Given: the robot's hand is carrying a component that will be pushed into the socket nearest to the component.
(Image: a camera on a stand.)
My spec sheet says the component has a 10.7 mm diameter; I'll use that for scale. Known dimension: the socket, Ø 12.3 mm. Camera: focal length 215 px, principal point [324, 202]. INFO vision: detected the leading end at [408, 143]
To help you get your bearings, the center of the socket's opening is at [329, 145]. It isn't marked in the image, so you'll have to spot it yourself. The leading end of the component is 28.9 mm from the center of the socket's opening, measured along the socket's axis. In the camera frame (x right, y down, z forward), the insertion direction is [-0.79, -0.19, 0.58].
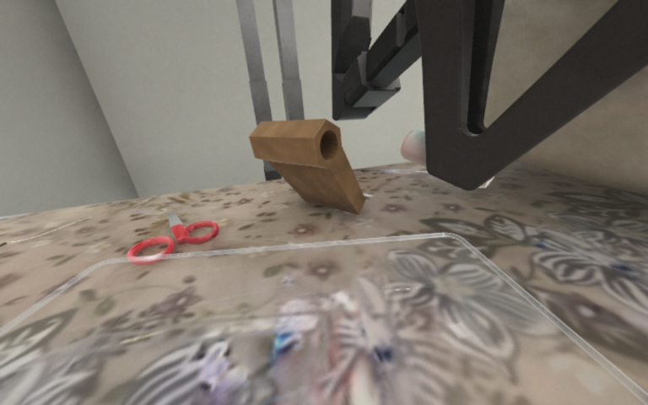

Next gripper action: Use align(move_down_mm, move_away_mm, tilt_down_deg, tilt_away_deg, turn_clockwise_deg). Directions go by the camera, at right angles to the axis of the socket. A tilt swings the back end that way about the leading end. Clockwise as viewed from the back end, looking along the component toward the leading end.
align(1.9, -9.4, -16, 8, 0)
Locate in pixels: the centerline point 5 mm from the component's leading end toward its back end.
[420, 147]
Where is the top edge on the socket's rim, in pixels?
[330, 129]
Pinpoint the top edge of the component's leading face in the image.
[414, 128]
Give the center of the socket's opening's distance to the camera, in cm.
9.2 cm
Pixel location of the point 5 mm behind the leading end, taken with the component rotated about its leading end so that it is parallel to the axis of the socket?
[422, 144]
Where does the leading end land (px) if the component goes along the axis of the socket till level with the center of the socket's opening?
[342, 141]
